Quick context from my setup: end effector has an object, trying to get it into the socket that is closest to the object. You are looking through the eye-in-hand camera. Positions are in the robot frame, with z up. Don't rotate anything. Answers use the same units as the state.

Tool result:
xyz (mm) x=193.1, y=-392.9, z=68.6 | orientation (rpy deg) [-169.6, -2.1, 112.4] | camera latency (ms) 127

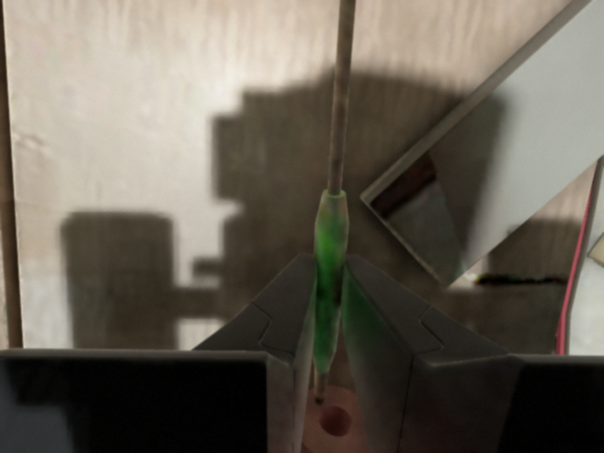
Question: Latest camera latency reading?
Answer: 127 ms
